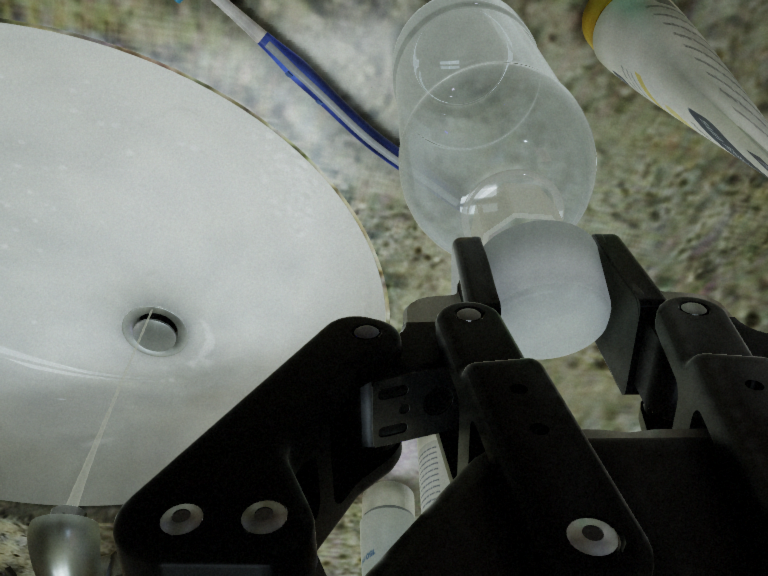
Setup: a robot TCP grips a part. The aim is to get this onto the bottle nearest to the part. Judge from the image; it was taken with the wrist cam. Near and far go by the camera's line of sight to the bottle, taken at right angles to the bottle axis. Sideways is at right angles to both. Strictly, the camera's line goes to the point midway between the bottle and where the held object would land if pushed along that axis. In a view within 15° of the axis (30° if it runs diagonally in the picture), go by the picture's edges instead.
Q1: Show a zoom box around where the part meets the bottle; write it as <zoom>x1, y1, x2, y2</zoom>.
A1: <zoom>390, 110, 640, 360</zoom>
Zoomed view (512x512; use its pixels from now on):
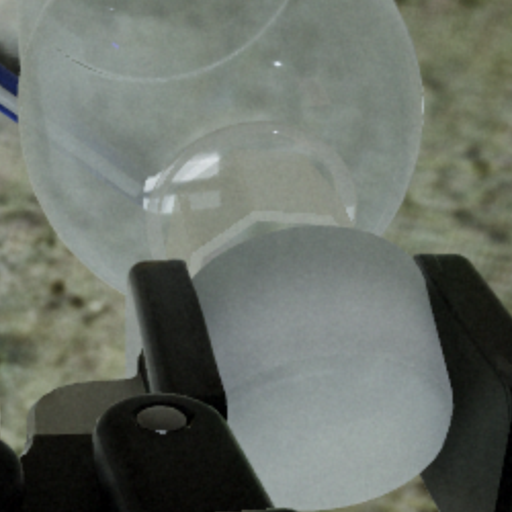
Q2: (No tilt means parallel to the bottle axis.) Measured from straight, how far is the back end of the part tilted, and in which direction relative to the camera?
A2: 14.0°, away from the camera
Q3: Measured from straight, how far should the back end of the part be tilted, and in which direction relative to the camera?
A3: 14.0°, toward the camera
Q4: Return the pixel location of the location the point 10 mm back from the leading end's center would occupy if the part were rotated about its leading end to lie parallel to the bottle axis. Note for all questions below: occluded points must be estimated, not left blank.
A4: (314, 362)
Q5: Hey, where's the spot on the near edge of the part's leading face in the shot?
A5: (269, 230)
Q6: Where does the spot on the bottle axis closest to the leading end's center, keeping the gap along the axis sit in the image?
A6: (288, 337)
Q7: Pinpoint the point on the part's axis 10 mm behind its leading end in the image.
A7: (311, 379)
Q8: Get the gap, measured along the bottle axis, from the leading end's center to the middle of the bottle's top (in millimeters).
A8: 10
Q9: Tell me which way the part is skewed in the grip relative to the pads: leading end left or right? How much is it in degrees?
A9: 0.6 deg left
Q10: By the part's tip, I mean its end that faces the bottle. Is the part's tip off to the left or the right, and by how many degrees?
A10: The right, 5.3°
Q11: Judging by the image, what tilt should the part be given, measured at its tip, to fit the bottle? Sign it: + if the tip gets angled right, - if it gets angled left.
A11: -5.3°
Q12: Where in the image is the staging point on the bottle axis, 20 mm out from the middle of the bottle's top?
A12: (304, 387)
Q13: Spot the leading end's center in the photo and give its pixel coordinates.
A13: (298, 313)
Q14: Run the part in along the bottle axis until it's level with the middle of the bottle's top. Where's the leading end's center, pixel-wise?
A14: (283, 268)
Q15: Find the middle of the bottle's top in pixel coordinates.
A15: (274, 291)
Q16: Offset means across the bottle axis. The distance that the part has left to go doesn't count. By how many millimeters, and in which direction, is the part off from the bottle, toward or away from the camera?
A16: 3 mm toward the camera
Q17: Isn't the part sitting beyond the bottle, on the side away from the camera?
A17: No
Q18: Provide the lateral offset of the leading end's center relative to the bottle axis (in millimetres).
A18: 3
